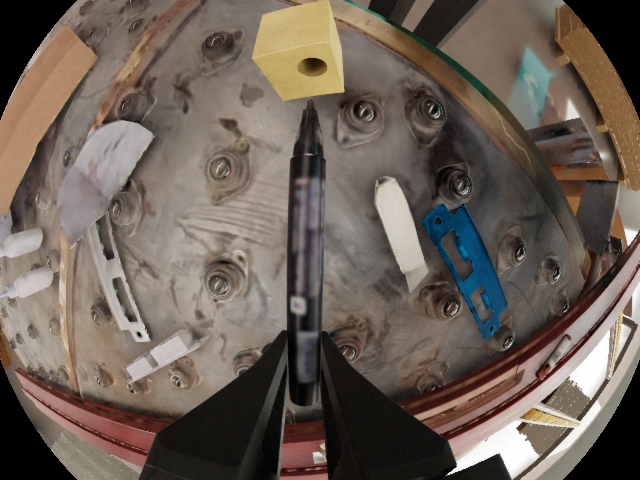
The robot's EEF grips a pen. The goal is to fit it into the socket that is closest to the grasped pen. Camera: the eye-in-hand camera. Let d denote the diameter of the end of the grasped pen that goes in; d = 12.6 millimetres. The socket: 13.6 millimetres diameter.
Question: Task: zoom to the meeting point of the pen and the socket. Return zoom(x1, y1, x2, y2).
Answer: zoom(250, 30, 420, 200)
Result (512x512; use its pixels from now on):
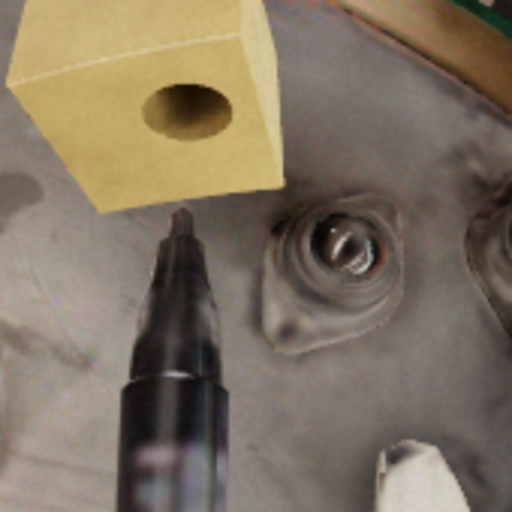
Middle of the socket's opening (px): (187, 113)
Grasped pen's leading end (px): (182, 209)
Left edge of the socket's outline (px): (142, 113)
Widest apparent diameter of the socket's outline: 91 px
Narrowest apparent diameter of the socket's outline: 57 px
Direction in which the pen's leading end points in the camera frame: [0.02, -1.00, -0.02]
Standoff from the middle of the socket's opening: 14 mm
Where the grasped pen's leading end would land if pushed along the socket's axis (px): (184, 142)
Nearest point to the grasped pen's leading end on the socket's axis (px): (185, 181)
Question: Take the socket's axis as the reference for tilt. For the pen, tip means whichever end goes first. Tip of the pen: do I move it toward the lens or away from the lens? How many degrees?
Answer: Away from the lens, 3°
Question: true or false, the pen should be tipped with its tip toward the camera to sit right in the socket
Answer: false
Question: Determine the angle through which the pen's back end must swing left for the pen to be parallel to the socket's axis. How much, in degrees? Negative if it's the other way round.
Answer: -1
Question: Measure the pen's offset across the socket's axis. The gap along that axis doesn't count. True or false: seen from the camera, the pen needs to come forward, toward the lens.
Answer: True
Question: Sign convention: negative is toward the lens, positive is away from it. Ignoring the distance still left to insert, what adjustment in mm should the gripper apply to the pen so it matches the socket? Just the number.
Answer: -7
